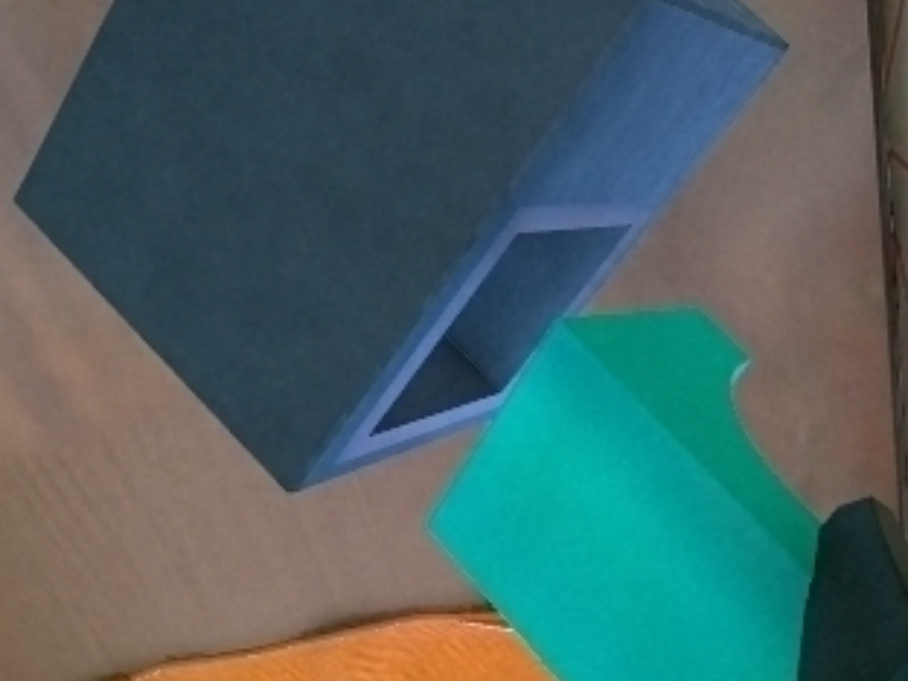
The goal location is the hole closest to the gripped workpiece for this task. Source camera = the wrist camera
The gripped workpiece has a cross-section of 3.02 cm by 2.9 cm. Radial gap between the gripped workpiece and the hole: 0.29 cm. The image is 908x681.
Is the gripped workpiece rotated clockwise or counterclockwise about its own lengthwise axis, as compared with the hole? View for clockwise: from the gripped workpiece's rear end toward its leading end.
counterclockwise
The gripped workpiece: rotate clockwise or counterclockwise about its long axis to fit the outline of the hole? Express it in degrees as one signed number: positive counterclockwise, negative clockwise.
-4
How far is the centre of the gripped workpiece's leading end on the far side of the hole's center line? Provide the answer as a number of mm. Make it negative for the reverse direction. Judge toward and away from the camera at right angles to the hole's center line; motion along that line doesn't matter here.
-25
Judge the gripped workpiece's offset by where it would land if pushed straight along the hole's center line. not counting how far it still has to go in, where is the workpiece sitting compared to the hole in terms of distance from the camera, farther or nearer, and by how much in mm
nearer, 25 mm
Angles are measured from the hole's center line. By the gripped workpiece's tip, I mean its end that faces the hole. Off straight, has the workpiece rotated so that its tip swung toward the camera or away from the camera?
Away from the camera
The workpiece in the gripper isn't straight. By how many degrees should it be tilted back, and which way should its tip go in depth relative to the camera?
10°, tip toward the camera
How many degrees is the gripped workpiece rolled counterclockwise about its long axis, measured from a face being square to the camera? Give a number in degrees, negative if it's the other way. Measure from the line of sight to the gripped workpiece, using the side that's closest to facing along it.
31
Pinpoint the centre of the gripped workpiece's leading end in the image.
[566, 409]
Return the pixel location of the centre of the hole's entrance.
[508, 324]
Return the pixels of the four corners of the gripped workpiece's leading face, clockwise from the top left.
[552, 315], [698, 305], [576, 478], [420, 523]
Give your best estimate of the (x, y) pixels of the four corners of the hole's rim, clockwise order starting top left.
[517, 233], [633, 224], [501, 392], [367, 437]
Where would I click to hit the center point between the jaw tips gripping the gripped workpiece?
[822, 673]
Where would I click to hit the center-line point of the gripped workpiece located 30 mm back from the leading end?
[742, 594]
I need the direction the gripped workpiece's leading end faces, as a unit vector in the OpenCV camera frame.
[-0.68, -0.67, 0.30]
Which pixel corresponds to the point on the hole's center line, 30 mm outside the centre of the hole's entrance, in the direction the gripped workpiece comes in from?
[657, 472]
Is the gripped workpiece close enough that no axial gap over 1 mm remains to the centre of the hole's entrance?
no
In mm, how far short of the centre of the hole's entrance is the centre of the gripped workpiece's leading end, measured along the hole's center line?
20 mm
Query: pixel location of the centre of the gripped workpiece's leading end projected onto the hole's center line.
[606, 422]
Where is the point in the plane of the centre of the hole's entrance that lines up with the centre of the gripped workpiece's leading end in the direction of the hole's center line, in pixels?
[450, 292]
